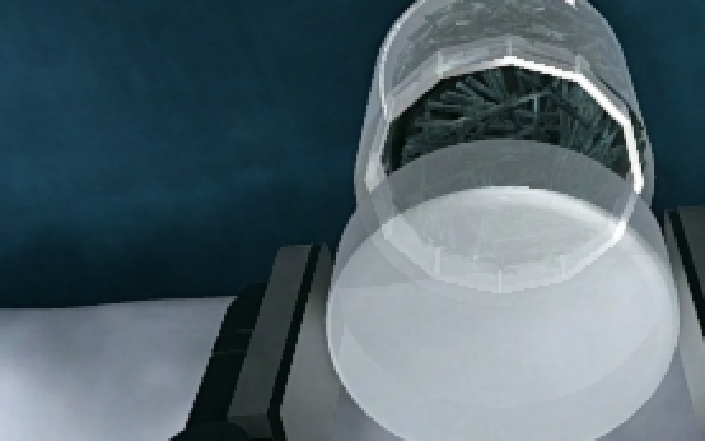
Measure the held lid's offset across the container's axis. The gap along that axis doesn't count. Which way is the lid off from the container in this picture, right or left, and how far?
Left, 1 mm
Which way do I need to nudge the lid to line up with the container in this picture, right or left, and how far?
Right, 1 mm
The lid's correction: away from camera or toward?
Toward the camera.
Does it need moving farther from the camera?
No.
